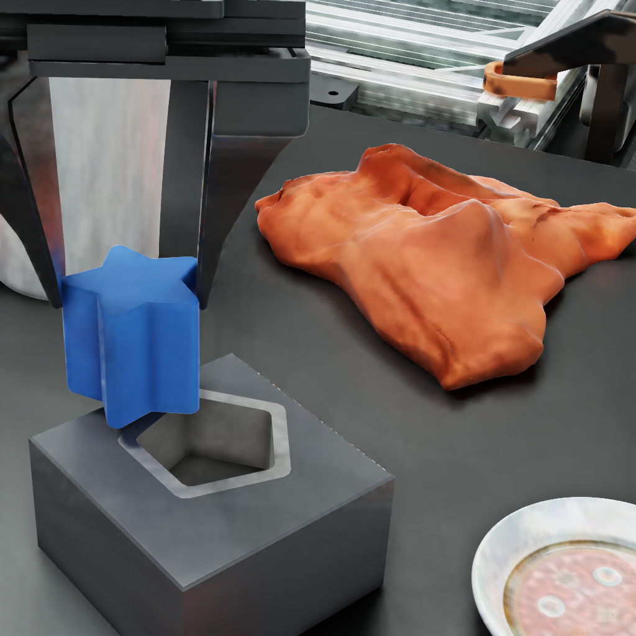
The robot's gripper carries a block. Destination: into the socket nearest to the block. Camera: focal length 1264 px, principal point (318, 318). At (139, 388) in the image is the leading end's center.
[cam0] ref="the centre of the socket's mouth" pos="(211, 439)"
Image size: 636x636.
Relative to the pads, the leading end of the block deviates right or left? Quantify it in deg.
0°
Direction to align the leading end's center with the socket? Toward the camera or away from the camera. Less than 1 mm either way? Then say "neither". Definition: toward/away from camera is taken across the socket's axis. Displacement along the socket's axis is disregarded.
toward
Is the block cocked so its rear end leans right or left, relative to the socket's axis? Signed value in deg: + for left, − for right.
0
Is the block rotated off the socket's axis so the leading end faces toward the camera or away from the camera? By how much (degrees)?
1° toward
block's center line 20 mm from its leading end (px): (137, 335)
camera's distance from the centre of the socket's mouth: 39.1 cm
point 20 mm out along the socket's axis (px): (211, 386)
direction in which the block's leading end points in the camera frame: [-0.05, 0.84, 0.54]
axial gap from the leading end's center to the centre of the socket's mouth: 6 mm
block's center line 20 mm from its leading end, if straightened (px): (138, 335)
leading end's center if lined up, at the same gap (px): (211, 424)
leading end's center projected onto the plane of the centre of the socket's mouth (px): (140, 402)
